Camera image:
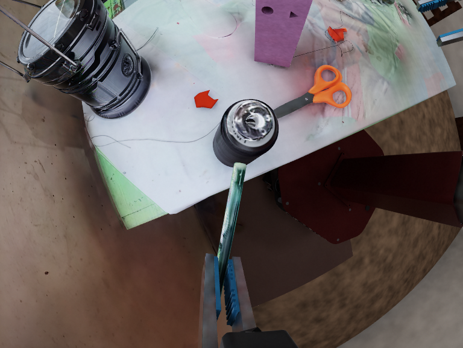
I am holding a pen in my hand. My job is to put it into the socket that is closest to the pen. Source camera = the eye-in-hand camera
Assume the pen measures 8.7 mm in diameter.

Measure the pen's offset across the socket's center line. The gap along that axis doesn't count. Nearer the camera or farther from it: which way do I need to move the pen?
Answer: Nearer the camera.
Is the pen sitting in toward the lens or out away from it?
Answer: out
